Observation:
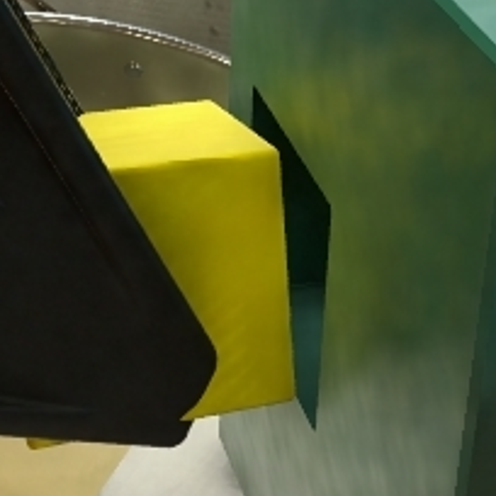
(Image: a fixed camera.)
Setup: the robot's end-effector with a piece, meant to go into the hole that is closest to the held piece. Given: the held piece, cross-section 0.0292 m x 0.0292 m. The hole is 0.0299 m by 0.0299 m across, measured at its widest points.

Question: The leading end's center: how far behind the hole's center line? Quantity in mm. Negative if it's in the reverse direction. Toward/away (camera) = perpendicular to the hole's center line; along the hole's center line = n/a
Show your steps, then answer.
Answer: Leading end at [253, 243], hole at [283, 255]
Gap along the axis ≈ 2.6 mm
Pushed straight in, it lands at [274, 241]
Its miss has a component of 7.2 px away from the viewer
Scale that way ≈ 2.27 px/mm
Offset = 7.2 / 2.27 = 3.2 mm
Answer: +3.2
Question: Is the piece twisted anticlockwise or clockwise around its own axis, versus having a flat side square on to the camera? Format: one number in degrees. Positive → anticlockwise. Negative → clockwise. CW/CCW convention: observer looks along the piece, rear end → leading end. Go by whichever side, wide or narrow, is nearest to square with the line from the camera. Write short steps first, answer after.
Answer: Across its leading end, its midline runs from [244, 122] to [261, 359]
Square to the camera, that would run from [234, 120] to [271, 366]
So it's rolled about 17° clockwise
Answer: -17
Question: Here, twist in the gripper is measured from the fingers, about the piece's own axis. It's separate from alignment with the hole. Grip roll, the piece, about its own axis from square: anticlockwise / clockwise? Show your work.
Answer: Across its leading end, its midline runs from [244, 122] to [261, 359]
Square in the fingers, that would run from [250, 128] to [255, 350]
So it's rolled about 10° anticlockwise
Answer: anticlockwise
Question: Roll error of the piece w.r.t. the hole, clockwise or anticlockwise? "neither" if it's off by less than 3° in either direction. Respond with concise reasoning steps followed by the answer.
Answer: Across its leading end, its midline runs from [244, 122] to [261, 359]
Matched to the hole, that would run from [253, 133] to [252, 344]
So it's rolled about 15° anticlockwise
Answer: anticlockwise
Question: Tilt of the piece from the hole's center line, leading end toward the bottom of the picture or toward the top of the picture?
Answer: up
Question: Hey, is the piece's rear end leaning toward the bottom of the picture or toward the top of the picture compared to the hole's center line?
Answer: down
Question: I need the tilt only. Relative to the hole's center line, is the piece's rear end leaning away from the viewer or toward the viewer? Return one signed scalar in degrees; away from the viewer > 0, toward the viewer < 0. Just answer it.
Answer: +1
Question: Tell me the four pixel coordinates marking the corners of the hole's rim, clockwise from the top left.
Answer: [253, 83], [331, 206], [315, 434], [244, 293]
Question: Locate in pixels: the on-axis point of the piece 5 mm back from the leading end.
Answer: [211, 249]
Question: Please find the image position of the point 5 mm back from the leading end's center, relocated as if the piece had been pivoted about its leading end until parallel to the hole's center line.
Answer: [211, 248]
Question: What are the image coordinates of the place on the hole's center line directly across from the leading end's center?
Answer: [261, 257]
